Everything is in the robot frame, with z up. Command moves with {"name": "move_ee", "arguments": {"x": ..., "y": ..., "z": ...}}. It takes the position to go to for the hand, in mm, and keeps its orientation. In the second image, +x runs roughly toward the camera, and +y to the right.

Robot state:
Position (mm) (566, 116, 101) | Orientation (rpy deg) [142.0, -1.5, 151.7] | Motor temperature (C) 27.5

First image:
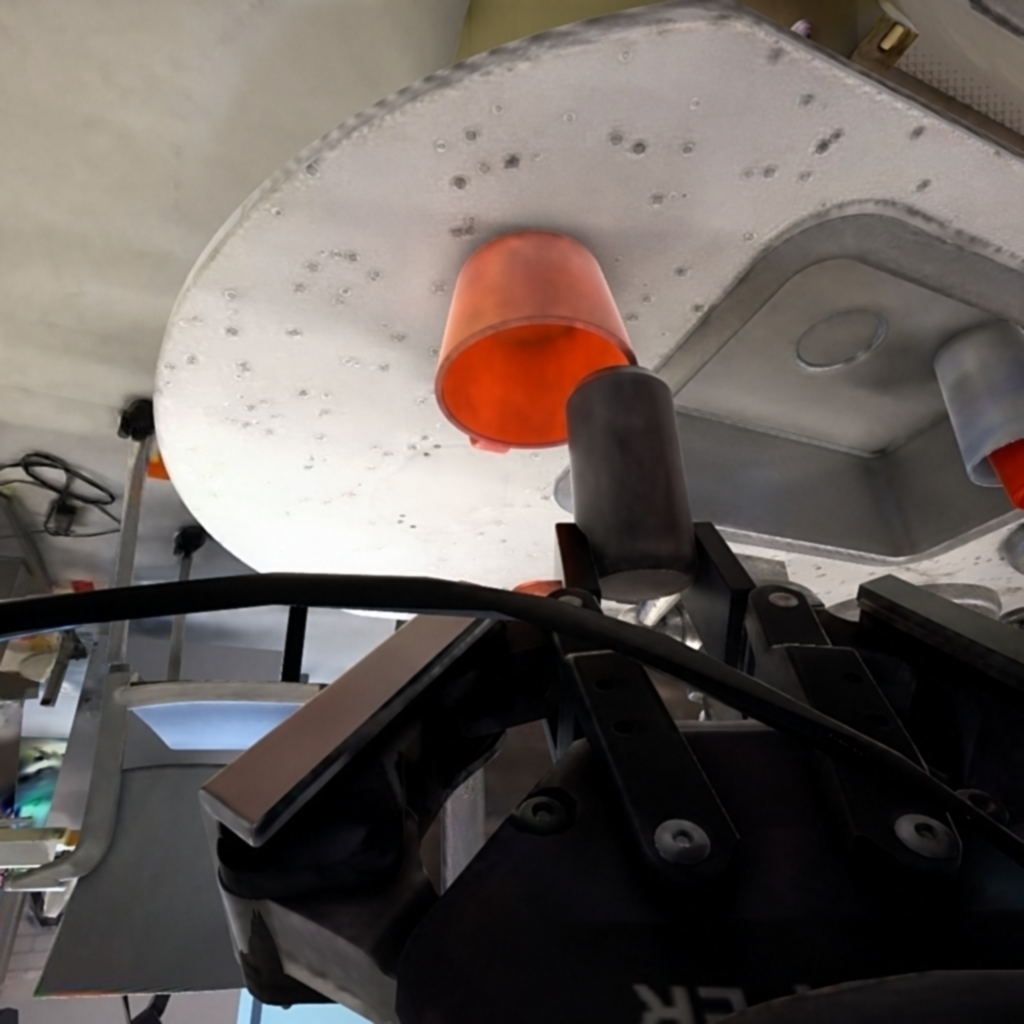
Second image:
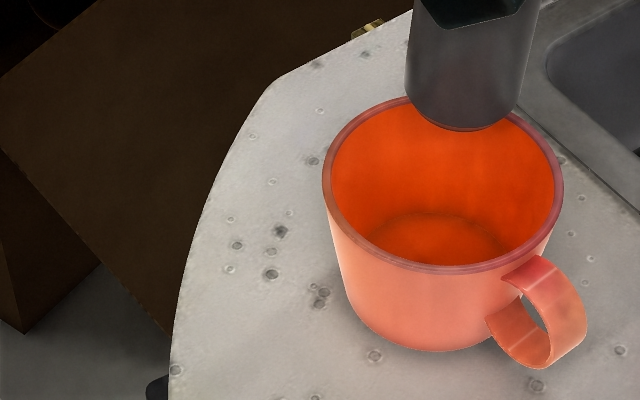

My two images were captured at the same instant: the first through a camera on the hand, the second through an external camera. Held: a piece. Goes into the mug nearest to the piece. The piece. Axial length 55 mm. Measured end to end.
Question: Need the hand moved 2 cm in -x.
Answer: {"name": "move_ee", "arguments": {"x": 546, "y": 116, "z": 101}}
